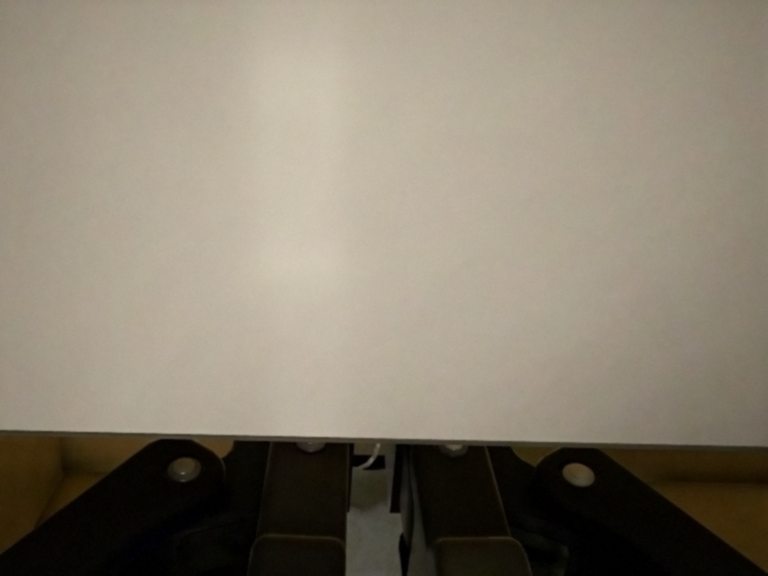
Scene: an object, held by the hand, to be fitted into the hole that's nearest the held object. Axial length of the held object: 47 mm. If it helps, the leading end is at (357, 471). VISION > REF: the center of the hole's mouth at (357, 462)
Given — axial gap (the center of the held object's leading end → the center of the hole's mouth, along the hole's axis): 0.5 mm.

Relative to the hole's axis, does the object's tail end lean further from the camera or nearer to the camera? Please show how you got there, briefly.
If it were straight, the object would be seen about 56° from end-on
It's seen about 63° from end-on
Its tail end leans 63 - 56 = 7° further from the camera, so its leading end points nearer to the camera
Answer: Further

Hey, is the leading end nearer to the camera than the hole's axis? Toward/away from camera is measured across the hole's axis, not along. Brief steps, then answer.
Leading end at (357, 471), hole at (357, 462)
Gap along the axis ≈ 0.5 mm
Pushed straight in, it lands at (357, 473)
Its miss has a component of 11.1 px nearer to the camera
Scale that way ≈ 2.63 px/mm
Offset = 11.1 / 2.63 = 4.2 mm
Answer: Yes

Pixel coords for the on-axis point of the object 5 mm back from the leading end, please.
(358, 449)

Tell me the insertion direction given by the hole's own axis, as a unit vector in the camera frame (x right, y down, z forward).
[-0.07, 0.93, 0.37]

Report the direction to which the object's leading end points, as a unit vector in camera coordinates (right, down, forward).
[-0.07, 0.97, 0.24]

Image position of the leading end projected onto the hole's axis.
(357, 460)

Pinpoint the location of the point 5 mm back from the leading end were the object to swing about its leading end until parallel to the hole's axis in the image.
(358, 451)
